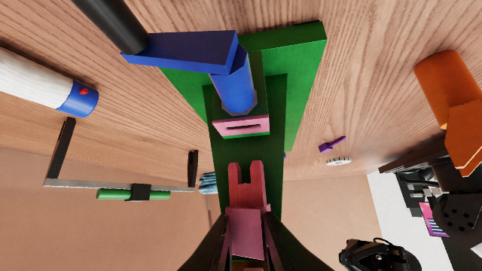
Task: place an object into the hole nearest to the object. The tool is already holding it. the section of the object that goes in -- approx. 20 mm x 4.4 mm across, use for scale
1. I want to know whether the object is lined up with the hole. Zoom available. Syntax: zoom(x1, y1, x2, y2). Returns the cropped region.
zoom(160, 50, 360, 250)
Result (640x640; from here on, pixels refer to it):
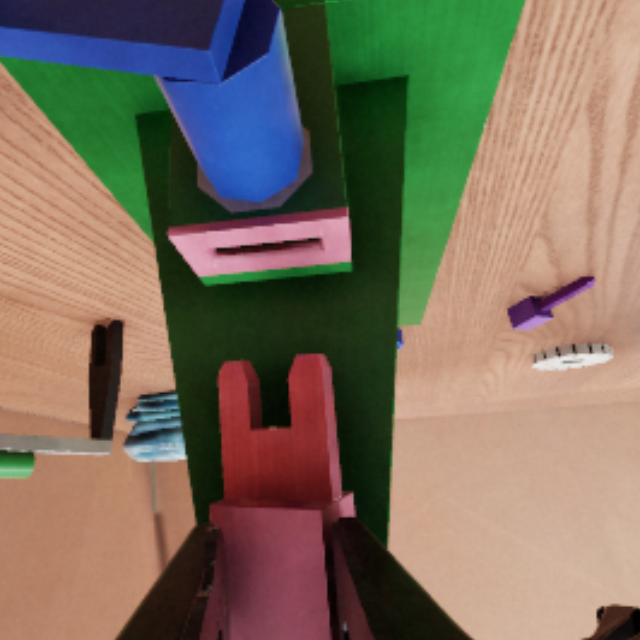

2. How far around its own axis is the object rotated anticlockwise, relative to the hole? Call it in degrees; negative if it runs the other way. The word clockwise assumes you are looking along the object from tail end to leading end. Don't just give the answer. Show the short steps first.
Across its leading end, its midline runs from [224, 362] to [323, 353]
Matched to the hole, that would run from [217, 362] to [327, 353]
So it's rolled about 20° anticlockwise
Final answer: 20

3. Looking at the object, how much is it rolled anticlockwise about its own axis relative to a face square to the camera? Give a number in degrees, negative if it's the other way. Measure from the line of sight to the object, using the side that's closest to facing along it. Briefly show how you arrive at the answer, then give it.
Across its leading end, its midline runs from [224, 362] to [323, 353]
Square to the camera, that would run from [216, 361] to [327, 354]
So it's rolled about 27° anticlockwise
Final answer: 27

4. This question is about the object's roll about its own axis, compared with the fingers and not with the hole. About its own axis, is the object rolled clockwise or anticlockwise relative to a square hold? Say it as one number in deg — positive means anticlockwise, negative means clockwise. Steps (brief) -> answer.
Across its leading end, its midline runs from [224, 362] to [323, 353]
Square in the fingers, that would run from [216, 361] to [327, 354]
So it's rolled about 28° anticlockwise
Final answer: 28

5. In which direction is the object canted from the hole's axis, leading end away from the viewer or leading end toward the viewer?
toward

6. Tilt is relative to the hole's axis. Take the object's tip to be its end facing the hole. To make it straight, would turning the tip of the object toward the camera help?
No

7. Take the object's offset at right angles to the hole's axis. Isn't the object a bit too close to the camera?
Yes

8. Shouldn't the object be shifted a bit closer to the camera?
No
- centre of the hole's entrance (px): [265, 250]
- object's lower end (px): [271, 358]
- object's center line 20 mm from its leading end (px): [280, 478]
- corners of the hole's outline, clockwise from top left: [208, 250], [319, 238], [321, 250], [215, 261]
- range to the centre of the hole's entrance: 11.0 cm
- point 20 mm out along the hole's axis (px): [270, 353]
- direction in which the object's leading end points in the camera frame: [-0.07, -0.98, 0.19]
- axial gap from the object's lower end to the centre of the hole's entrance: 21.1 mm
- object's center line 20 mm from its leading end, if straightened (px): [277, 480]
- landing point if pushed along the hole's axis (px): [266, 246]
